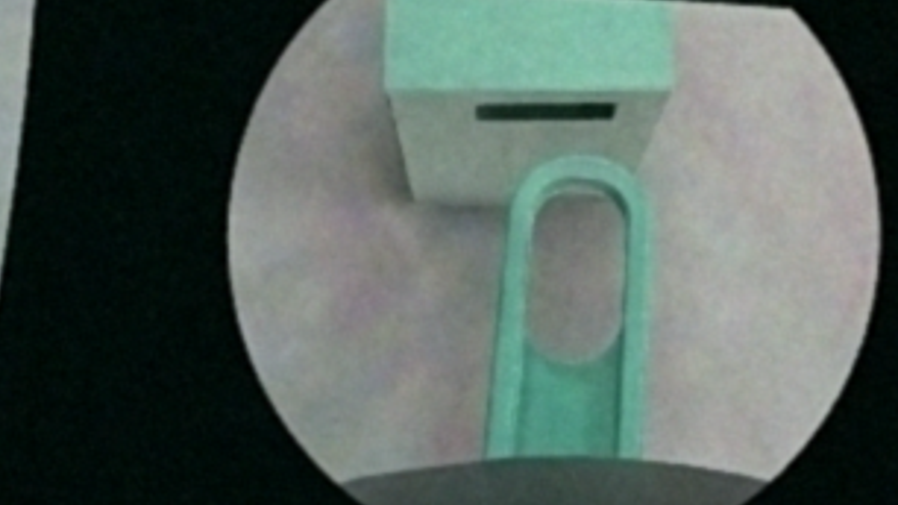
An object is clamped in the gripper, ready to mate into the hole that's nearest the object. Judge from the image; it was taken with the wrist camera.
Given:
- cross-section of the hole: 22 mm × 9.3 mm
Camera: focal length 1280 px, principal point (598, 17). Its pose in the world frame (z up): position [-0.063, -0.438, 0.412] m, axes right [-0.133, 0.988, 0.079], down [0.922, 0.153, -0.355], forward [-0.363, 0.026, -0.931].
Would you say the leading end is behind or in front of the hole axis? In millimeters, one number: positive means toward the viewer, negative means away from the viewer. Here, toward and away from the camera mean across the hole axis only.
+9
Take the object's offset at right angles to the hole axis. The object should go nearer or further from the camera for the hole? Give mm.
Further, 9 mm.
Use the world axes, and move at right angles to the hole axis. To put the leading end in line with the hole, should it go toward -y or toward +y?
-y
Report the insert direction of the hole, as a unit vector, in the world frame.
[-0.99, -0.17, 0.00]
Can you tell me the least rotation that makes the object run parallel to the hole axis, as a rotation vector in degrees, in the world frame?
[0, -1, 6]
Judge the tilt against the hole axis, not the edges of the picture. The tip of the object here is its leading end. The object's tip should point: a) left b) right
a
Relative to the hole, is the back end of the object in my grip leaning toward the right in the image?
No
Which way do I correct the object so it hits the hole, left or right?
left
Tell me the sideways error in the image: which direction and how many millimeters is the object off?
Right, 5 mm
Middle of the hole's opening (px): (546, 112)
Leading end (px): (583, 159)
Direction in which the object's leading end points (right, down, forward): [0.06, -0.93, 0.35]
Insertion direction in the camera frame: [-0.04, -0.93, 0.35]
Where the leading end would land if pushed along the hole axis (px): (581, 94)
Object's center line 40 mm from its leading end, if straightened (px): (592, 444)
